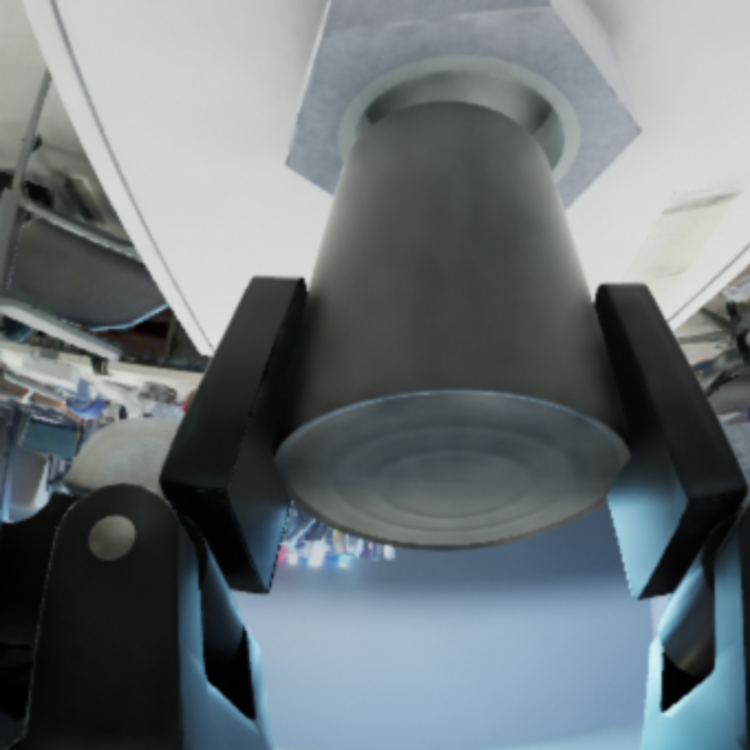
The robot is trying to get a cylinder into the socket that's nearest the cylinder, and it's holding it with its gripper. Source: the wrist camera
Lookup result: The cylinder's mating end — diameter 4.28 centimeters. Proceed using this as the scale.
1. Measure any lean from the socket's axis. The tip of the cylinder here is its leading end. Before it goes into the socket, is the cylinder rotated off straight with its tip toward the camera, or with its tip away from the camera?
It's rotated with its tip away from the camera.
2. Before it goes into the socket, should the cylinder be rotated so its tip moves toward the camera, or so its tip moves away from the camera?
It should be rotated so its tip moves toward the camera.
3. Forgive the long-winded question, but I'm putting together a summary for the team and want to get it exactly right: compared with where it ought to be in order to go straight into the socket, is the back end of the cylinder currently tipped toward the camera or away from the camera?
Toward
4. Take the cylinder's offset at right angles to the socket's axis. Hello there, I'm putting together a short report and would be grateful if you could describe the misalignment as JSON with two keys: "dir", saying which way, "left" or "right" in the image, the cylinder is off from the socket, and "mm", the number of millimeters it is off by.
{"dir": "left", "mm": 2.8}
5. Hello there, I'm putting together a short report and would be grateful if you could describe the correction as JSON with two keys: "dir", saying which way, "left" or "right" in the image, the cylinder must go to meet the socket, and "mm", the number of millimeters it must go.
{"dir": "right", "mm": 2.8}
